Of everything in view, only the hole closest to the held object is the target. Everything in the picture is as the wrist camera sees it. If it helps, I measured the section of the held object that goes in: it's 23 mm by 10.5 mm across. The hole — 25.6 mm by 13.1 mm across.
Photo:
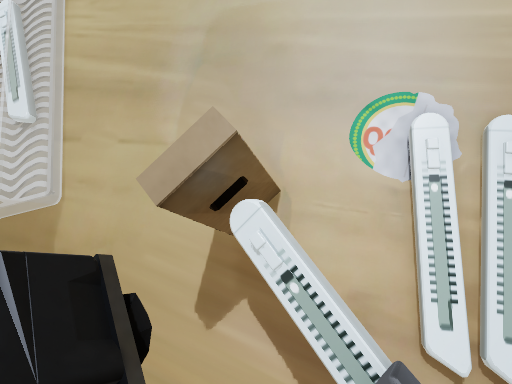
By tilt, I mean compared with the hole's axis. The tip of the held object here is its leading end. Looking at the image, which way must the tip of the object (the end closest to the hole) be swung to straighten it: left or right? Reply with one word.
left
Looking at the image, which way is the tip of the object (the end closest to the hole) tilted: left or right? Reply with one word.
right
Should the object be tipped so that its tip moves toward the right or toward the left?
Its tip should move toward the left.
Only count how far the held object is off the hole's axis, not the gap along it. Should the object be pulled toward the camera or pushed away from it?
pushed
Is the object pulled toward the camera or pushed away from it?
pulled
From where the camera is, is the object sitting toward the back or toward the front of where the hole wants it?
front
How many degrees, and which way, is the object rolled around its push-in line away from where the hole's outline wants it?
18° counterclockwise.
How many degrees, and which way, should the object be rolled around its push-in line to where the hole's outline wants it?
18° clockwise.
